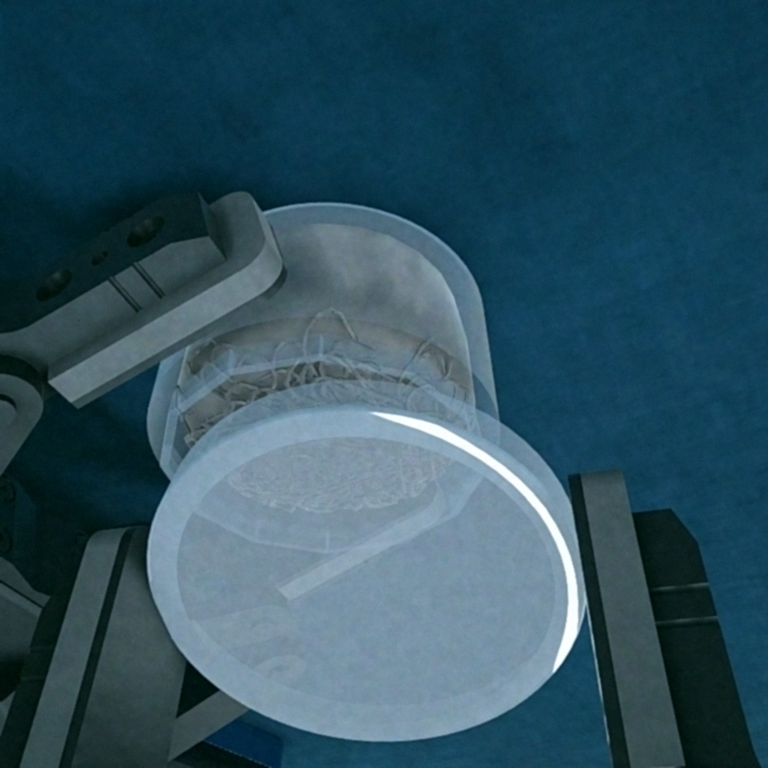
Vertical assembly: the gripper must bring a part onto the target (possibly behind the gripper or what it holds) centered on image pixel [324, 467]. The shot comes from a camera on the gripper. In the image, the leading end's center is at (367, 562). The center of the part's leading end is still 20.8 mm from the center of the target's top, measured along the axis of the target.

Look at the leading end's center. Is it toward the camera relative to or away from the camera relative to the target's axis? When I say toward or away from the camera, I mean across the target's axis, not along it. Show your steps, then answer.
Leading end at (367, 562), target at (324, 467)
Gap along the axis ≈ 20.8 mm
Pushed straight on, it lands at (369, 447)
Its miss has a component of 21.3 px toward the camera
Scale that way ≈ 3.75 px/mm
Offset = 21.3 / 3.75 = 5.7 mm
Answer: Toward
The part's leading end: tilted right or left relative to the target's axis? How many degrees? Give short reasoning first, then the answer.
Leading end at (367, 562)
10 mm back along its center line: (360, 613)
If it were straight, that would be at (367, 627)
The difference has a component of 7.3 px left
At about 7.45 px/mm, that's 7.3 / 7.45 = 1.0 mm
Its back end leans asin(1.0 / 10) = 6° that way, so its leading end points right
Answer: Right, 6°
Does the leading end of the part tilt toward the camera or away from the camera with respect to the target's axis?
Away
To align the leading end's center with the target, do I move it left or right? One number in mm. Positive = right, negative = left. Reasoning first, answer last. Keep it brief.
Leading end at (367, 562), target at (324, 467)
Gap along the axis ≈ 20.8 mm
Pushed straight on, it lands at (369, 447)
Its miss has a component of 44.3 px right
Scale that way ≈ 6.17 px/mm
Offset = 44.3 / 6.17 = 7.2 mm
Answer: -7.2
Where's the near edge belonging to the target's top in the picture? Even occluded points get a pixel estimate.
(324, 353)
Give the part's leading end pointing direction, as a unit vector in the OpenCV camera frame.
[0.08, -0.49, 0.87]
